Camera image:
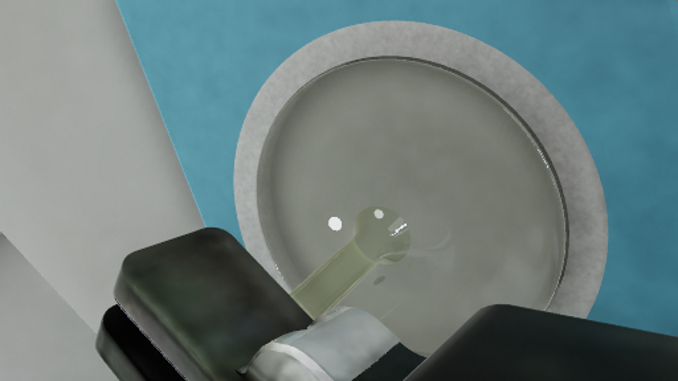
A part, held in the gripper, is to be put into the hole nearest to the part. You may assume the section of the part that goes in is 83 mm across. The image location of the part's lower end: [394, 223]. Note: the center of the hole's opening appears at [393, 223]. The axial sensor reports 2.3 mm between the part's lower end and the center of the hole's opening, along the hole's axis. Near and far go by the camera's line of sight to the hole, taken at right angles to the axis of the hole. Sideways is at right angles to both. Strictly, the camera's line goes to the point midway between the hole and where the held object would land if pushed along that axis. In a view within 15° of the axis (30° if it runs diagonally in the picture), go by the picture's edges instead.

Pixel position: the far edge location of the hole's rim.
[304, 307]
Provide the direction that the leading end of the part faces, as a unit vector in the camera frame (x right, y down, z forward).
[0.45, -0.30, 0.84]
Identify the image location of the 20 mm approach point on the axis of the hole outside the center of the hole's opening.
[361, 254]
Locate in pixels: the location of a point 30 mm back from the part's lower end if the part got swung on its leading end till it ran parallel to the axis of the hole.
[341, 272]
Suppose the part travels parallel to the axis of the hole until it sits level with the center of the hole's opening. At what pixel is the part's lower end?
[397, 220]
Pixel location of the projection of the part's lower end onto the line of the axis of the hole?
[390, 226]
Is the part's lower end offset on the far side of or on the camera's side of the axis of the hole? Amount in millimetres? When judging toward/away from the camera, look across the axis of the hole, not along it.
camera's side, 2 mm
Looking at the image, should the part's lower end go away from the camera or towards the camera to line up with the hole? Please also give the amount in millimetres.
away, 2 mm
